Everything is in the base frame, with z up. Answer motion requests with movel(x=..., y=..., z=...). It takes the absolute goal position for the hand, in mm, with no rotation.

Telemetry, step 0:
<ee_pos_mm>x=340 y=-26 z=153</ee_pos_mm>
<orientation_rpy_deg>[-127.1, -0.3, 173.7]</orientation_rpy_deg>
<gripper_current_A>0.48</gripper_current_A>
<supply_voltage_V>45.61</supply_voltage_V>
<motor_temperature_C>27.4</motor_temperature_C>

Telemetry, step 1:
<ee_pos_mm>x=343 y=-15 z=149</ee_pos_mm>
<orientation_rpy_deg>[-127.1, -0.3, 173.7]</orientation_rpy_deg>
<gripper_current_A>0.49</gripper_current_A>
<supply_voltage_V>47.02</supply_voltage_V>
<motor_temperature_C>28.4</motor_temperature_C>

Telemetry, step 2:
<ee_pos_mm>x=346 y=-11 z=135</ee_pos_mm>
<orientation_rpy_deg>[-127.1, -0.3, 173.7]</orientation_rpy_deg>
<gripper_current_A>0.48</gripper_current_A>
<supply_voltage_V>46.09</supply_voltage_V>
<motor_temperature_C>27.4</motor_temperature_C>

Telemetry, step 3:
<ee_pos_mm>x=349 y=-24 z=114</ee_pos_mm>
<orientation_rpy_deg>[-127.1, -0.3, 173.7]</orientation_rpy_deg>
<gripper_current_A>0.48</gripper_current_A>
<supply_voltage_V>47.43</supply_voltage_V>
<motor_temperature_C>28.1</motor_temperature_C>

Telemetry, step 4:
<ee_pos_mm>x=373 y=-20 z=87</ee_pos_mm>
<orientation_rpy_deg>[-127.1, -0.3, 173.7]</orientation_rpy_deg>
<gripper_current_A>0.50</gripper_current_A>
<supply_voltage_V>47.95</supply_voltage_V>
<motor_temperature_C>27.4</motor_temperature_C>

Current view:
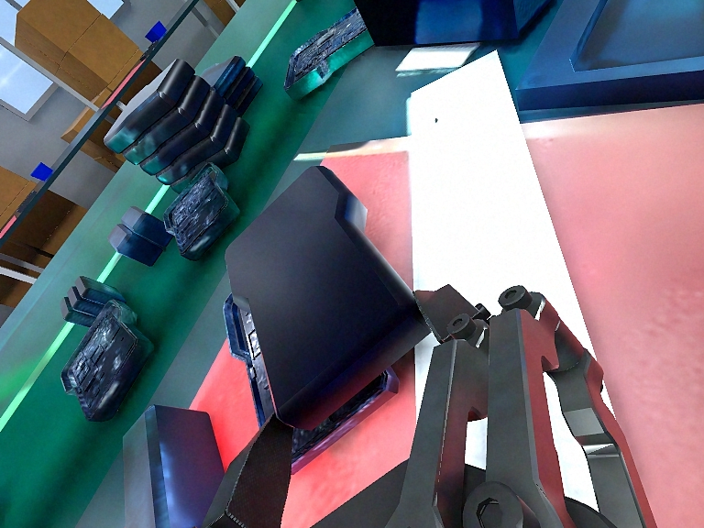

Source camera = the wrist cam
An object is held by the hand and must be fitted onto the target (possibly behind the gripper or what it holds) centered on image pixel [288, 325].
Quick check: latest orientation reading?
[-127.1, -0.3, 173.7]
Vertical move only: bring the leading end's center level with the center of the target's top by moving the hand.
movel(x=373, y=-20, z=74)
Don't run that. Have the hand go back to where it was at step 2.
movel(x=346, y=-11, z=135)
